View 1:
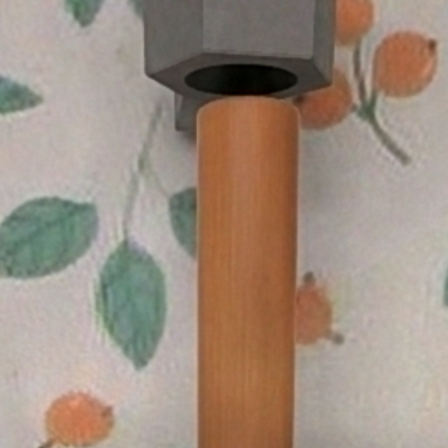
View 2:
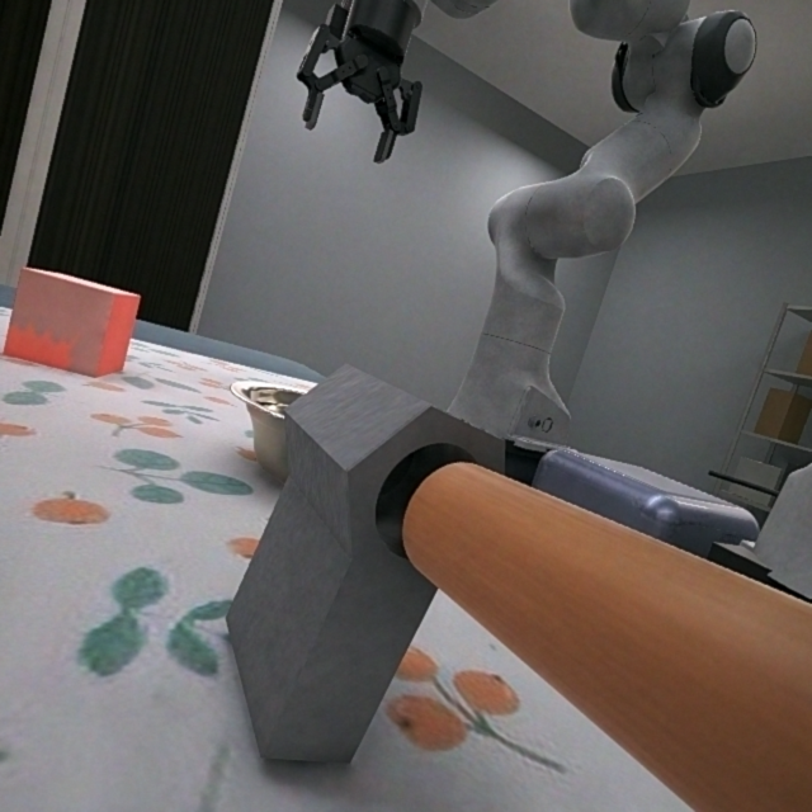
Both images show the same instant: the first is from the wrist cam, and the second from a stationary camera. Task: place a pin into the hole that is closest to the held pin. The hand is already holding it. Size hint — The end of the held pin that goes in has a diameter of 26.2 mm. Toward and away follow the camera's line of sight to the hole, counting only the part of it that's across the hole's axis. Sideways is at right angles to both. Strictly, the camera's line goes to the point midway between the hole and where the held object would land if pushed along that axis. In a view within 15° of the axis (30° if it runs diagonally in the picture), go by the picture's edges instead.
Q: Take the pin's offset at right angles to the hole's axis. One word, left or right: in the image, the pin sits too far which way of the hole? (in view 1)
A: right
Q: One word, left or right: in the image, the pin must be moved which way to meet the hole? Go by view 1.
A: left
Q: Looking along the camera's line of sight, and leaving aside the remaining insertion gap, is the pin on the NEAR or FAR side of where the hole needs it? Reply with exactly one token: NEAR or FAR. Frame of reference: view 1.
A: FAR
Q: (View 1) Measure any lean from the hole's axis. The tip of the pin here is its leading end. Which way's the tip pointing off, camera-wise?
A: Away from the camera.
